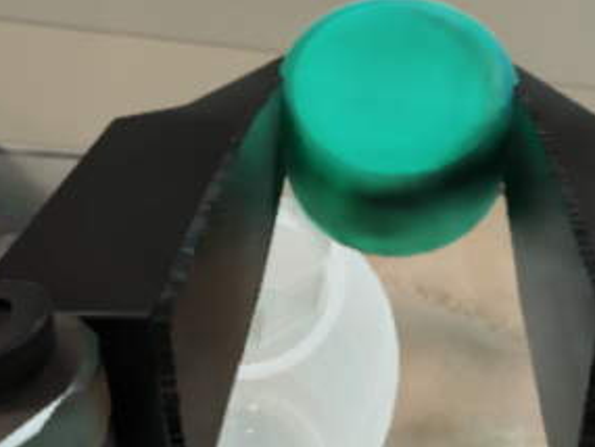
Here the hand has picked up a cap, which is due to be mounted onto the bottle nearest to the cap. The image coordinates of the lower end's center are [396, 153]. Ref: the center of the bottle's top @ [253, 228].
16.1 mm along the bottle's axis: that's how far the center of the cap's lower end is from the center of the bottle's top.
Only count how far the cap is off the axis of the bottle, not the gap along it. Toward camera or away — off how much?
7 mm away from the camera.
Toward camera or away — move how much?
7 mm toward the camera.
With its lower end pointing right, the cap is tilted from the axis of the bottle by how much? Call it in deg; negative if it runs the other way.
9
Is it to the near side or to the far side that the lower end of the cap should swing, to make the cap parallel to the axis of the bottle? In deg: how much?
6° to the near side
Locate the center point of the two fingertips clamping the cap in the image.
[399, 74]
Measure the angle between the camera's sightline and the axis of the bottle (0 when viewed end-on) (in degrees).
29
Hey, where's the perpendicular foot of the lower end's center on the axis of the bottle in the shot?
[259, 168]
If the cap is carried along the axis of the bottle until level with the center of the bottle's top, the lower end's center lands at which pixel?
[377, 211]
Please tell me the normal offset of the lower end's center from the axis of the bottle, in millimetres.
19
